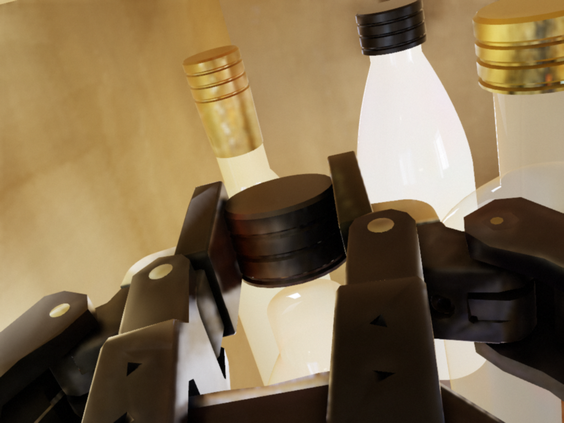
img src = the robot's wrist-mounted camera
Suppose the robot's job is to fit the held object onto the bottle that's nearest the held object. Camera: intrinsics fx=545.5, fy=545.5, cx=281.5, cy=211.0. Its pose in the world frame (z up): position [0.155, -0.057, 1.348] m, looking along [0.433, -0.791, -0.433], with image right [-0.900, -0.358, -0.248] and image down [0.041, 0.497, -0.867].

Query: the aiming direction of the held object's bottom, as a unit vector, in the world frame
[-0.04, 0.13, -0.99]
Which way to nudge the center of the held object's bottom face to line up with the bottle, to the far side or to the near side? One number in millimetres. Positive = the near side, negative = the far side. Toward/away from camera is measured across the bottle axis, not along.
-15.4
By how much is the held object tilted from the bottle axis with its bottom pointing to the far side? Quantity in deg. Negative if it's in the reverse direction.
-8
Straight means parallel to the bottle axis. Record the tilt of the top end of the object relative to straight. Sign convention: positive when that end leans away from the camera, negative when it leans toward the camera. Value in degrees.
8°
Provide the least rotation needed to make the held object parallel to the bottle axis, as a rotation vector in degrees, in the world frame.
[-8, -3, 0]
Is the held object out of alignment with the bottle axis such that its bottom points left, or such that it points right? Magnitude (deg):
1° left
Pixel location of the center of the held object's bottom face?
(295, 260)
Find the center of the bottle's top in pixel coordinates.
(306, 302)
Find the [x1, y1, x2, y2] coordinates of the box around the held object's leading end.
[239, 236, 351, 288]
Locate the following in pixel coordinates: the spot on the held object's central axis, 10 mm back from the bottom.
(286, 225)
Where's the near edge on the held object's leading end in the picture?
(302, 284)
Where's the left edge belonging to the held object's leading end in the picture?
(239, 274)
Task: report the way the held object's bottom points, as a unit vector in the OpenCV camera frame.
[0.24, 0.92, 0.30]
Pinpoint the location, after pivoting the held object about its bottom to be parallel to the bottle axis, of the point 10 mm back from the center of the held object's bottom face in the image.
(285, 227)
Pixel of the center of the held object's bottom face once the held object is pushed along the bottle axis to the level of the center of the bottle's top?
(316, 334)
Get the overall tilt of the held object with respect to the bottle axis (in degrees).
8
